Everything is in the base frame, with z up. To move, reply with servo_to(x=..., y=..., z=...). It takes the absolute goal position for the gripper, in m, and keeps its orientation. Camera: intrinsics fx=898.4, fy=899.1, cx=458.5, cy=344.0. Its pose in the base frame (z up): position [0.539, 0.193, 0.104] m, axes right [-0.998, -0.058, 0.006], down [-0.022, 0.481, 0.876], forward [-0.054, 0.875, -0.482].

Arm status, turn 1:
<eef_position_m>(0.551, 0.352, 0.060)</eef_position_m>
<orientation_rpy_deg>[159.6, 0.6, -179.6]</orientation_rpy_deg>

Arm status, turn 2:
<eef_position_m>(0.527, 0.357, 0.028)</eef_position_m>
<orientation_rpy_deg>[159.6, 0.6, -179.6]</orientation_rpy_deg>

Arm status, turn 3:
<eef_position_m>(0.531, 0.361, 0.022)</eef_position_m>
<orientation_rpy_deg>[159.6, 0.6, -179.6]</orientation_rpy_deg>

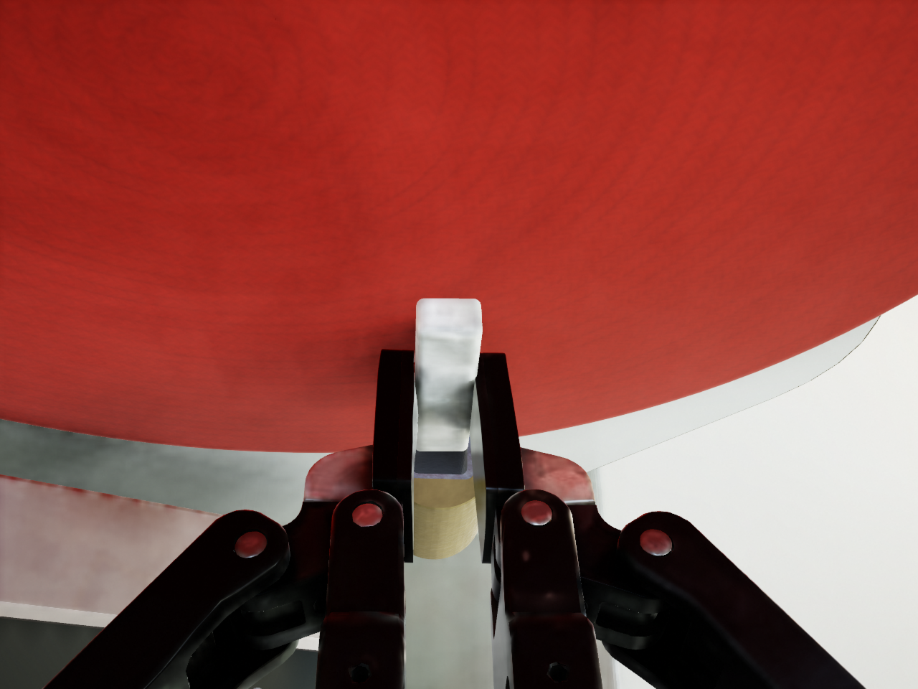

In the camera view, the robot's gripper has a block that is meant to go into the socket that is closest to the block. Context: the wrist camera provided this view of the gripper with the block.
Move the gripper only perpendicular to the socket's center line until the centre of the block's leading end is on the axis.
servo_to(x=0.531, y=0.361, z=0.019)
